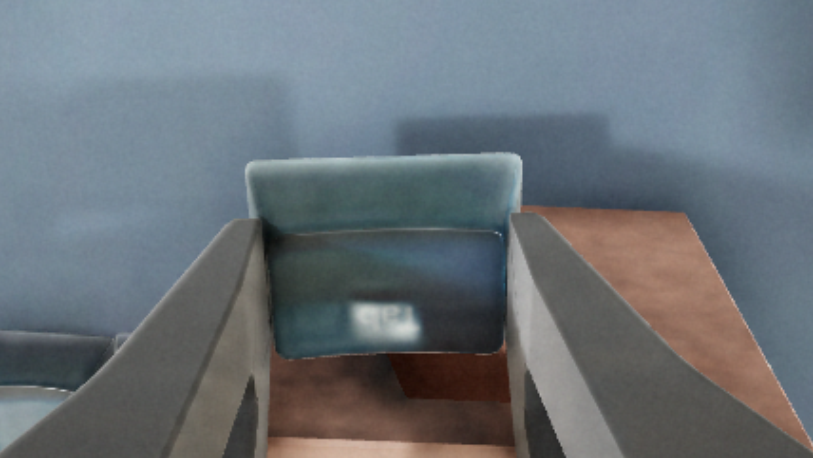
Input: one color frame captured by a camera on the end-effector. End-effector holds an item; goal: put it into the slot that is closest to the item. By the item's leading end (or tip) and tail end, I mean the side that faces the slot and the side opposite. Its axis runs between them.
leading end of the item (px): (388, 331)
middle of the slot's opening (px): (519, 365)
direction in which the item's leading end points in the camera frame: [0.03, 0.92, 0.38]
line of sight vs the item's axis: 54°
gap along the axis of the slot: 4.9 mm
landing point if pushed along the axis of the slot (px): (385, 372)
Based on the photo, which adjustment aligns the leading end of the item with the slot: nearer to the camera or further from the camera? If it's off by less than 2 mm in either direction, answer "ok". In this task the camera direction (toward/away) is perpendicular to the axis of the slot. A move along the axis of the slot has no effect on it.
further
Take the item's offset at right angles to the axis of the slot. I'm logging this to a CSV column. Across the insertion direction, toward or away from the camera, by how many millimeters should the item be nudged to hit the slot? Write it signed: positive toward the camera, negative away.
-3.8
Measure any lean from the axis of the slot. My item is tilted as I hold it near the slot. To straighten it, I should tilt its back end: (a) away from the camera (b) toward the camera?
a
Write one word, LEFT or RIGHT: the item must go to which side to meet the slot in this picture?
RIGHT
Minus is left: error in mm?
-13.8 mm
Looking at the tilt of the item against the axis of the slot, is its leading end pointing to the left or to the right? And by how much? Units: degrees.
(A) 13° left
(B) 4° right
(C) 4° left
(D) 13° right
B
